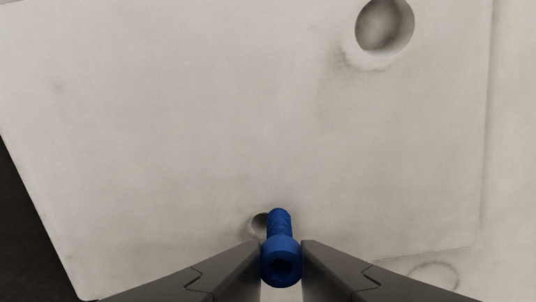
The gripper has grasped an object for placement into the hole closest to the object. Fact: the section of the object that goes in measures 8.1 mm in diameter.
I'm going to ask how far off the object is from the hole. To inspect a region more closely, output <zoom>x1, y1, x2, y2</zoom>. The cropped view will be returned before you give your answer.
<zoom>230, 190, 340, 300</zoom>
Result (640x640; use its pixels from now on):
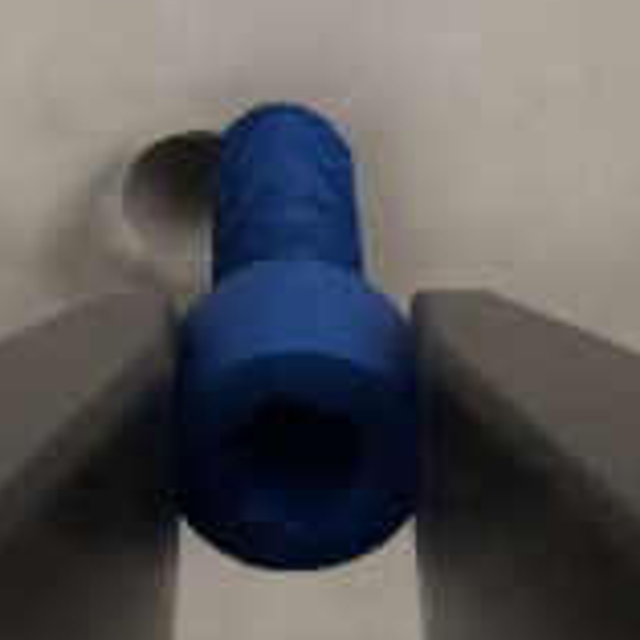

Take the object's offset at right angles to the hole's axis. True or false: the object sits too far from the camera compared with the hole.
False

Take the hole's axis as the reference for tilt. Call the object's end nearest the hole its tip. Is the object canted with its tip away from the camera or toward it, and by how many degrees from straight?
Tip away from the camera, 4°

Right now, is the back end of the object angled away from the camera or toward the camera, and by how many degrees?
Toward the camera, 4 degrees

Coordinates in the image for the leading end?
(282, 164)

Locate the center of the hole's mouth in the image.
(198, 198)

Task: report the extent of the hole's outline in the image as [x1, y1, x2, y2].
[124, 134, 272, 260]

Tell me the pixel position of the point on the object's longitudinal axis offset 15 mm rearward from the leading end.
(289, 309)

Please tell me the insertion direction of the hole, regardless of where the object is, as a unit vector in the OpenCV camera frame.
[-0.01, -0.40, 0.92]

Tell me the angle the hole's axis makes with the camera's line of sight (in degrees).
34

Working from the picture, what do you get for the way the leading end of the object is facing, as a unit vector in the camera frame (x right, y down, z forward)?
[0.00, -0.34, 0.94]

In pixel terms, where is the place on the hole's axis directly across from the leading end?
(198, 212)

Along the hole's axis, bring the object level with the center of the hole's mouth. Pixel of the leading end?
(281, 150)

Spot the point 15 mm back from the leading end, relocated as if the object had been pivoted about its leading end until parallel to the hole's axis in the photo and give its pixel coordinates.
(293, 324)
